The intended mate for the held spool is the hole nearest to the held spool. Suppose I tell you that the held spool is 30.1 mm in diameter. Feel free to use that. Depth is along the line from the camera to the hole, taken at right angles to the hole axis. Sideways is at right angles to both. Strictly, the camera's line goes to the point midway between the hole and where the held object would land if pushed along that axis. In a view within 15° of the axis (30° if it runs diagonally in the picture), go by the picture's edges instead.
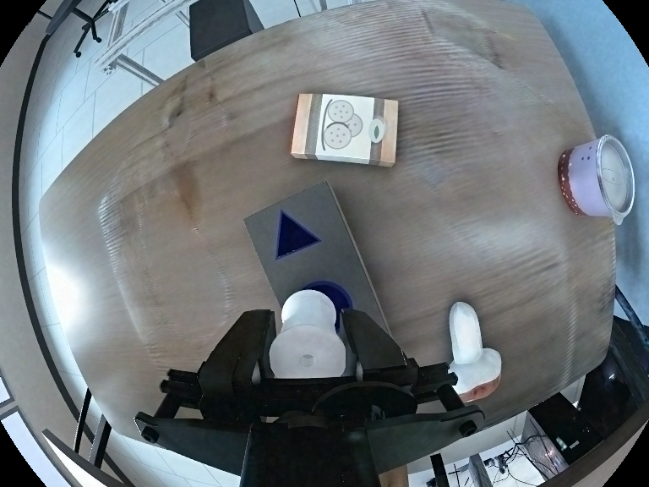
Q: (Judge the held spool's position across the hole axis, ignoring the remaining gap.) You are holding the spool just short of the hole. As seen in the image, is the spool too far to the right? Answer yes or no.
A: No

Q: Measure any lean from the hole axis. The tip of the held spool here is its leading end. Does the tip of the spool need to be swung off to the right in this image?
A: Yes.
